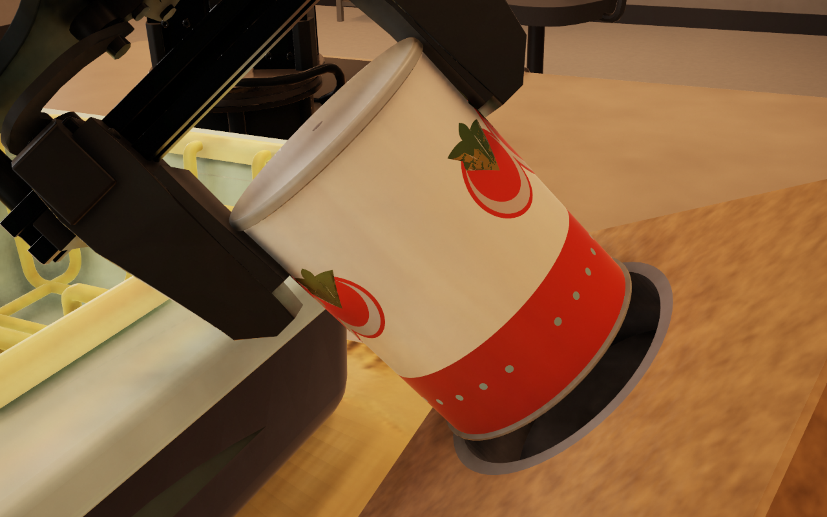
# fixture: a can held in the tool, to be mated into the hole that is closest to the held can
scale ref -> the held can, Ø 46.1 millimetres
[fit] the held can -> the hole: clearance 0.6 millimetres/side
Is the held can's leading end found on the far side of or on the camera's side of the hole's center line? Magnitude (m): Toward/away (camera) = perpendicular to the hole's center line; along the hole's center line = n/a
Far side, 0.0037 m
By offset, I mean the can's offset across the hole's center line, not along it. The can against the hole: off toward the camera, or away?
away
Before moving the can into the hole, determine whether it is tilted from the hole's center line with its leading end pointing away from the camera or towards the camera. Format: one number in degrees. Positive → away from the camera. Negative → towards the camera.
0
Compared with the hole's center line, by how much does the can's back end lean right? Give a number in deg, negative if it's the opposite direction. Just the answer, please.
-1
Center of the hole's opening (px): [556, 362]
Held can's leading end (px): [534, 345]
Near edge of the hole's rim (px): [602, 409]
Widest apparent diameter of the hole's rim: 247 px
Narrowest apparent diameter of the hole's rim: 118 px
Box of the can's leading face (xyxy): [446, 257, 632, 441]
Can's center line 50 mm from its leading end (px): [355, 164]
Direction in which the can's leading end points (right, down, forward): [0.68, 0.67, 0.29]
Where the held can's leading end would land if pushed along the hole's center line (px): [547, 358]
